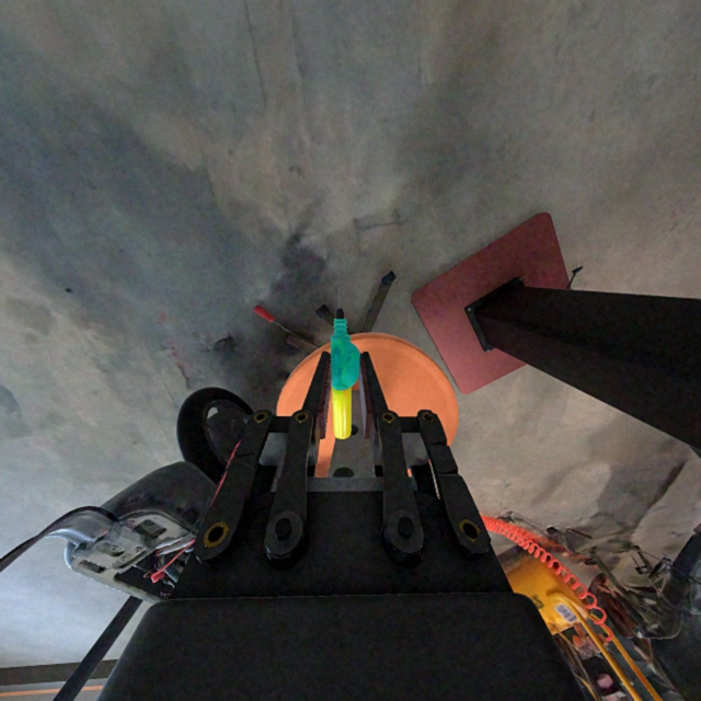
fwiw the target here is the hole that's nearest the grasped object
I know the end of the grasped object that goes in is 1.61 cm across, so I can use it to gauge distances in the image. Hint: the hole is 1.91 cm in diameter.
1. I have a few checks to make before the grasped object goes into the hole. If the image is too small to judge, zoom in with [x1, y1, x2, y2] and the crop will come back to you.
[270, 370, 430, 530]
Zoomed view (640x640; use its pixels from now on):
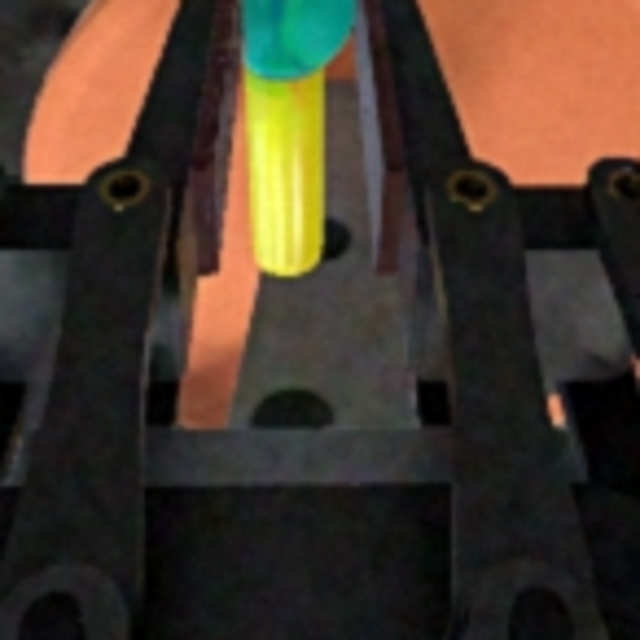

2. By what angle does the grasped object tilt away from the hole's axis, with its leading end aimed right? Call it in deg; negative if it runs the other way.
-1

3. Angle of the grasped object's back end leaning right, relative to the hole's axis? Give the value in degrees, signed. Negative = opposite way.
1

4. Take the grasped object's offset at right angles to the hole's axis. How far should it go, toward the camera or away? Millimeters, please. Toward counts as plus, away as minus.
+12.6 mm

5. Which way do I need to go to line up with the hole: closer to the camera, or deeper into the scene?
Closer to the camera.

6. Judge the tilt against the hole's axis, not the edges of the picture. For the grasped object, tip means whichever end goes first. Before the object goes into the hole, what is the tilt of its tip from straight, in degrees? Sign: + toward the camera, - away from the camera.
+4°

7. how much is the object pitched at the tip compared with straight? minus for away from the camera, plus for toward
+4°

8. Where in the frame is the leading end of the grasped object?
x=288, y=262

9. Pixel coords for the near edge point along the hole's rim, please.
x=293, y=463

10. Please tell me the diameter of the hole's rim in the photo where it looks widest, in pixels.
84

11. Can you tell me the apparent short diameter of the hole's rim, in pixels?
75

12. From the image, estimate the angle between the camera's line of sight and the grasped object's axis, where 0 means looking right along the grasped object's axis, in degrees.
53

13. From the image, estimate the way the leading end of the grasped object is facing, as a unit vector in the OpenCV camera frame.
[0.01, 0.96, 0.27]

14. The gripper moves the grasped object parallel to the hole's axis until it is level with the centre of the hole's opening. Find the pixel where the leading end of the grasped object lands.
x=292, y=377

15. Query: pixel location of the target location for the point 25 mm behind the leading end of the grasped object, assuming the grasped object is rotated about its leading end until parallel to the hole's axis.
x=284, y=170

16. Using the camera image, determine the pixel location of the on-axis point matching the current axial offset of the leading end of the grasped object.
x=287, y=304

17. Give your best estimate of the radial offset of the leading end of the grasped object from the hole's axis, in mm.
12.6
